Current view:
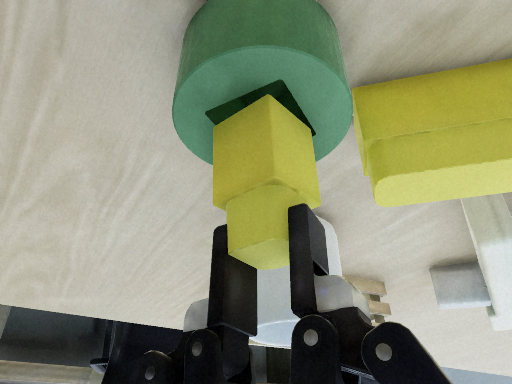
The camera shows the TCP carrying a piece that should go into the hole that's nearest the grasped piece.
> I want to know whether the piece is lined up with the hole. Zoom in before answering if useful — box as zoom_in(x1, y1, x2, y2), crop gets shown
zoom_in(120, 0, 430, 310)
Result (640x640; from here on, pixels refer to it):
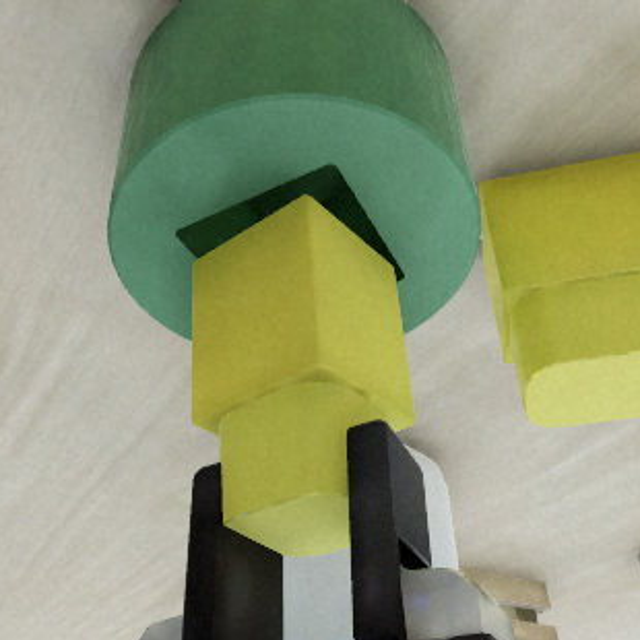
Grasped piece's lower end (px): [294, 265]
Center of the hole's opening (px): [293, 256]
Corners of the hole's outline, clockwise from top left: [172, 232], [333, 161], [407, 278], [262, 329]
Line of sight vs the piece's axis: 52°
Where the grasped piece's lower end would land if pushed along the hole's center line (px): [294, 258]
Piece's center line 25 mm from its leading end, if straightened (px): [296, 360]
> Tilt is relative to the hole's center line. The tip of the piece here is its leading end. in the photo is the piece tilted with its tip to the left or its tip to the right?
left
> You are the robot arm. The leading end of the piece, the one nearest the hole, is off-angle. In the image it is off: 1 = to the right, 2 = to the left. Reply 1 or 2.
2
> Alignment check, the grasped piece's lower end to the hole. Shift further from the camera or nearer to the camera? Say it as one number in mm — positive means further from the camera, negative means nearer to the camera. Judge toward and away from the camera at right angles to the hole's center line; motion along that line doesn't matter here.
-0.7
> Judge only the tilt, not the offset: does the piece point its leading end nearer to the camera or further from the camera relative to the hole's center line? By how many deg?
5° nearer
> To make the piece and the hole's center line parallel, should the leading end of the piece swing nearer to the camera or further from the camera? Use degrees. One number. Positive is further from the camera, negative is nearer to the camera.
+5
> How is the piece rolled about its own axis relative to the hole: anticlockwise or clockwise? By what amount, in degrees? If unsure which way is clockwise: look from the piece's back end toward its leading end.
11° anticlockwise
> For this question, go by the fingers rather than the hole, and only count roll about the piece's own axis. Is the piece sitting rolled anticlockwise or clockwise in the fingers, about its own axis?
Anticlockwise
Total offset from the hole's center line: 0.7 mm
